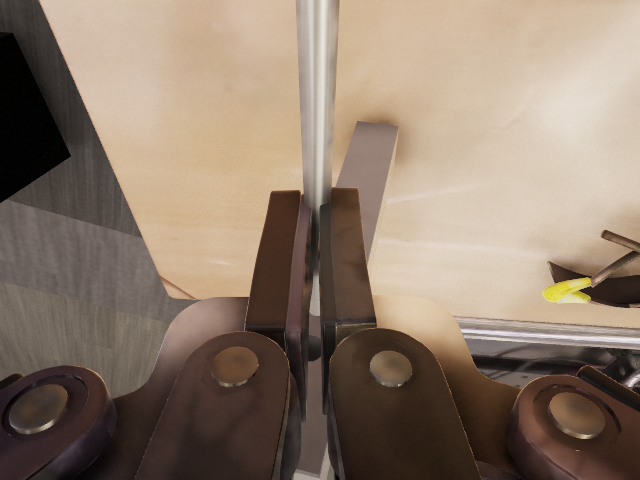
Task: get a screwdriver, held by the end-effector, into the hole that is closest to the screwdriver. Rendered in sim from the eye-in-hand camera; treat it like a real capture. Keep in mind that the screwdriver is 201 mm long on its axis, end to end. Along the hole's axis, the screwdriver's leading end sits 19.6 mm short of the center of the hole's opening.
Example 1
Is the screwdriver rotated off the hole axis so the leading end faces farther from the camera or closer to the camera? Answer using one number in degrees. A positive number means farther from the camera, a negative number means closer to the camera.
3
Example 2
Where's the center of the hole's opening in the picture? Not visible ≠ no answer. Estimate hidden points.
(309, 347)
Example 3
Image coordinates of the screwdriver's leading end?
(317, 309)
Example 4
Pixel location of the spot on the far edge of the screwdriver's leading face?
(316, 301)
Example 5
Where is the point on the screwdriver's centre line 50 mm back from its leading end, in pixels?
(310, 156)
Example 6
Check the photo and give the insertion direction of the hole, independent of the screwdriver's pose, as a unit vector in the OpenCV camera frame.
[0.02, 0.66, 0.75]
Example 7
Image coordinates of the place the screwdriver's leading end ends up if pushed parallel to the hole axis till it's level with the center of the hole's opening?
(319, 347)
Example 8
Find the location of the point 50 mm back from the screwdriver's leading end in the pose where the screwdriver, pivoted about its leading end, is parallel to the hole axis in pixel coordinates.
(309, 144)
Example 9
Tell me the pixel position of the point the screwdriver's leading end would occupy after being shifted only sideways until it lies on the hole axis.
(306, 309)
